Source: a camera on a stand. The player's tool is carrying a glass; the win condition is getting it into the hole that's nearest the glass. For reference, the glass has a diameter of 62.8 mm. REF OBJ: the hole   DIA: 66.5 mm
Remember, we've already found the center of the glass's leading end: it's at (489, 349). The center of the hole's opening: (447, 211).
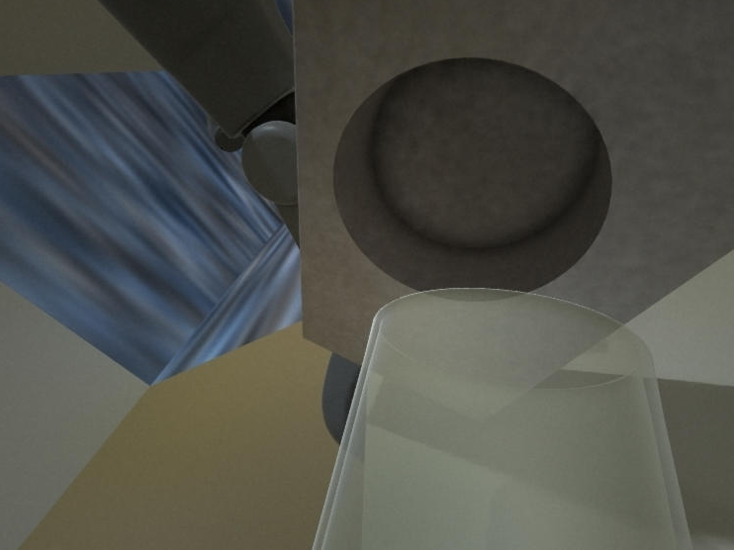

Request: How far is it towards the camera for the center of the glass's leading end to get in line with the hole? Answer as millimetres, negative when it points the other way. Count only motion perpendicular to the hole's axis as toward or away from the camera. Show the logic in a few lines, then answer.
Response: Leading end at (489, 349), hole at (447, 211)
Gap along the axis ≈ 18.3 mm
Pushed straight in, it lands at (497, 299)
Its miss has a component of 75.5 px away from the camera
Scale that way ≈ 2.75 px/mm
Offset = 75.5 / 2.75 = 27.5 mm
Answer: 27.5
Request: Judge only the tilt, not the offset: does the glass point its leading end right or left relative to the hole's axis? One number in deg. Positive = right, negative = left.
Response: -7
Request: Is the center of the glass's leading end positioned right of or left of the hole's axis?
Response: Right
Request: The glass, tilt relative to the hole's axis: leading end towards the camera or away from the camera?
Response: Towards
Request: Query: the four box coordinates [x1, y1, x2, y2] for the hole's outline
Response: [333, 58, 611, 301]
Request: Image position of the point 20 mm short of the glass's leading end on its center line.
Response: (484, 432)
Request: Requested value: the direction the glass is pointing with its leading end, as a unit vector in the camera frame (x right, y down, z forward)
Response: [0.26, -0.82, 0.51]
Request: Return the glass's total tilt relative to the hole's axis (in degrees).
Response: 15
